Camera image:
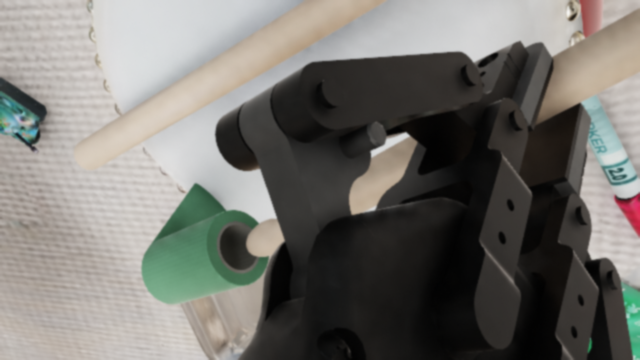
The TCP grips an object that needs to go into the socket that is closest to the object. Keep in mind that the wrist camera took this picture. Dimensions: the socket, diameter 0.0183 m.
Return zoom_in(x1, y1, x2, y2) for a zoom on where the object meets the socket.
zoom_in(200, 200, 300, 300)
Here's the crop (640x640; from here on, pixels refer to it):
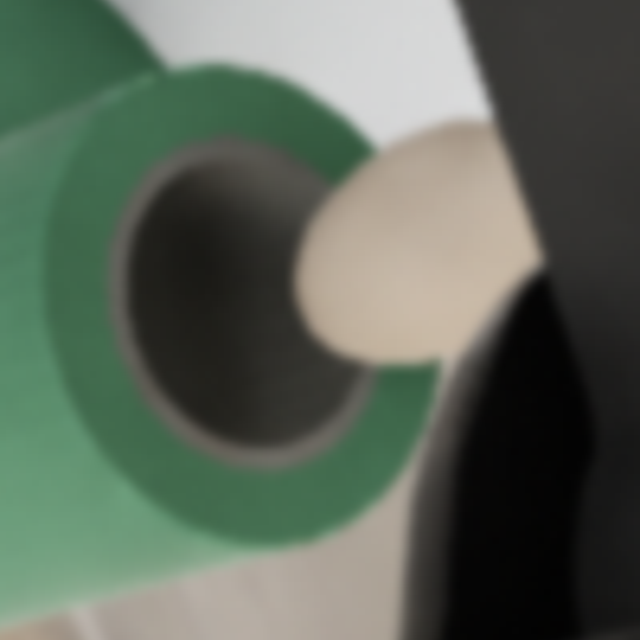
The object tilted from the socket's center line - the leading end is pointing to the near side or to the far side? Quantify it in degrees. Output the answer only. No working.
12.8° to the near side
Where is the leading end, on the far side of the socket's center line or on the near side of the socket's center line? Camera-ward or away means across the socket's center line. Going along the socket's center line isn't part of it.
far side
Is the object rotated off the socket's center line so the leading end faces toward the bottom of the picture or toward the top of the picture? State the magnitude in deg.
7.2° down
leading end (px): (323, 306)
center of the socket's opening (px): (249, 301)
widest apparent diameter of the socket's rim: 297 px
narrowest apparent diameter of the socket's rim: 236 px
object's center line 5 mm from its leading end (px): (380, 276)
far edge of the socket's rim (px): (360, 263)
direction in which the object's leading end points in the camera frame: [-0.75, 0.43, 0.50]
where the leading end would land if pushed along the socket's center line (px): (282, 320)
